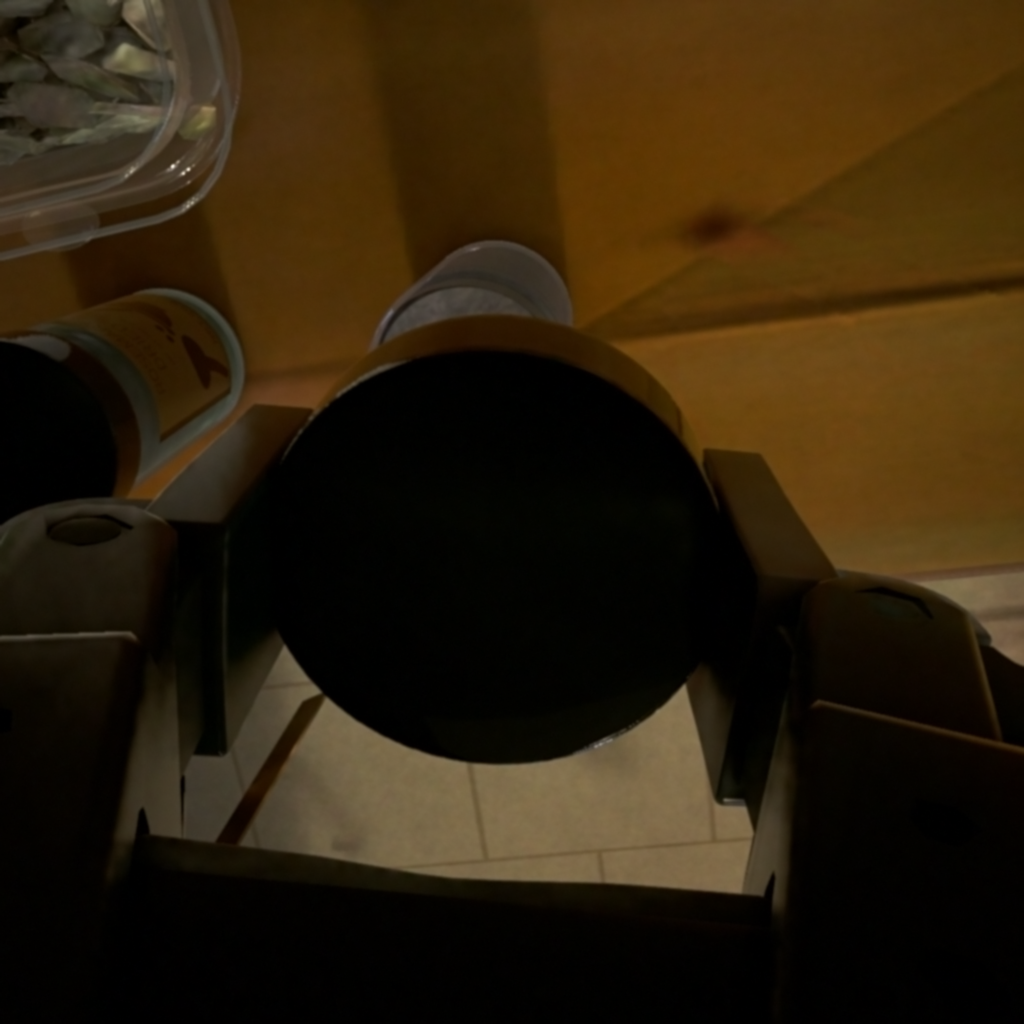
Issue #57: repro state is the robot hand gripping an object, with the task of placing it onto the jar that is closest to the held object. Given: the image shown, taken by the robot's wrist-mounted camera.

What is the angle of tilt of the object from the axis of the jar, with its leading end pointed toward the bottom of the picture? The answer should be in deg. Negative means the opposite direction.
-6

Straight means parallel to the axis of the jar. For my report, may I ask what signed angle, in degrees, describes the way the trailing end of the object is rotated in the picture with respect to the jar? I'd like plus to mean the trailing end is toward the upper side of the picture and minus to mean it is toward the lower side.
-6°

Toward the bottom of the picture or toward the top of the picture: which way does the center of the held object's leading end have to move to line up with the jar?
down

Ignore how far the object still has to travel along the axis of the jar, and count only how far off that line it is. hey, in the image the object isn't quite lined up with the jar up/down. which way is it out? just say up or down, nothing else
up

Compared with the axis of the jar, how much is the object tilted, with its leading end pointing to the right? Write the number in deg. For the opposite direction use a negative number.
+1

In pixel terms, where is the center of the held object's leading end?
(499, 521)

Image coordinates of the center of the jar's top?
(467, 380)

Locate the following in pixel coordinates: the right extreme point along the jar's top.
(560, 381)

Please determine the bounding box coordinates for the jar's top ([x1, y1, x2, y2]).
[376, 287, 559, 468]

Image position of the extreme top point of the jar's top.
(466, 286)

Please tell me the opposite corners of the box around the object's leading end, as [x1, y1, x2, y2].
[291, 313, 711, 694]

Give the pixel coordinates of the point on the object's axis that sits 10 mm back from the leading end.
(492, 566)

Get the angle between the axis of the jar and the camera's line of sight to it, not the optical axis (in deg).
13 degrees

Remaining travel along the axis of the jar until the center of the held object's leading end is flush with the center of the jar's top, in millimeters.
Unclear from nearly end-on: about 86 to 107 mm. A side view would settle it.

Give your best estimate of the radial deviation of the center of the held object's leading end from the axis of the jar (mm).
14.1 mm

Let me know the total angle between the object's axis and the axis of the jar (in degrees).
6 degrees
